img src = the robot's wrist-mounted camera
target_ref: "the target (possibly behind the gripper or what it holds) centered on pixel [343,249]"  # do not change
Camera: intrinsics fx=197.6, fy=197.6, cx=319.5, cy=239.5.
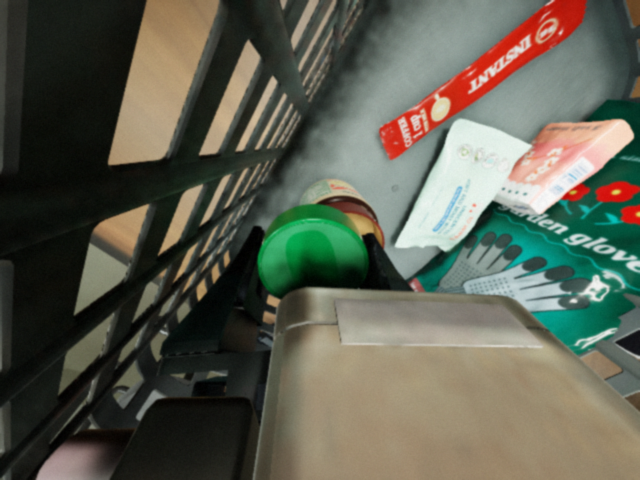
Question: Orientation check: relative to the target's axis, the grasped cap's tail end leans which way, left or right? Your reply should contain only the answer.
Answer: left
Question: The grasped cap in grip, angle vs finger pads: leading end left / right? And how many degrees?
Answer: 0.1 degrees right
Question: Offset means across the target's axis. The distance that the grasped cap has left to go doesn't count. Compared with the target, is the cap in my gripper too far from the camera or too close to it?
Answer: It's too close to the camera.
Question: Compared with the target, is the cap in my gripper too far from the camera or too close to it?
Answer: It's too close to the camera.
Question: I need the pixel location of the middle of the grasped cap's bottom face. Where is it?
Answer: (313, 250)
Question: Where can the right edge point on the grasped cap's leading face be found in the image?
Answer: (361, 240)
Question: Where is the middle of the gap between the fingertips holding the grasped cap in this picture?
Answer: (313, 235)
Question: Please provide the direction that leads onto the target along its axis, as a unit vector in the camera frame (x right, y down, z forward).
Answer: [-0.08, -0.49, 0.87]
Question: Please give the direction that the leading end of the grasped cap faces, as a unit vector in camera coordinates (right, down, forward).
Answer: [-0.05, -0.50, 0.86]
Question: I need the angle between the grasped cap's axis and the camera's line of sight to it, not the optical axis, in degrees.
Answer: 33.3
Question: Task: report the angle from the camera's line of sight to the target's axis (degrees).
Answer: 34.1
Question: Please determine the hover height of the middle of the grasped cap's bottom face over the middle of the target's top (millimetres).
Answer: 2.8
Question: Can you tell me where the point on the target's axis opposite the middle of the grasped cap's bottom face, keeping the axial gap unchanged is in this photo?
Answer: (344, 252)
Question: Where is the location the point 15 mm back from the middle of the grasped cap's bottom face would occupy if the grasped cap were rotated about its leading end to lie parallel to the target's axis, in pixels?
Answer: (314, 263)
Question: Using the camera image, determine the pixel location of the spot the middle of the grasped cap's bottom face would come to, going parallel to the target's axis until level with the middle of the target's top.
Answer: (313, 248)
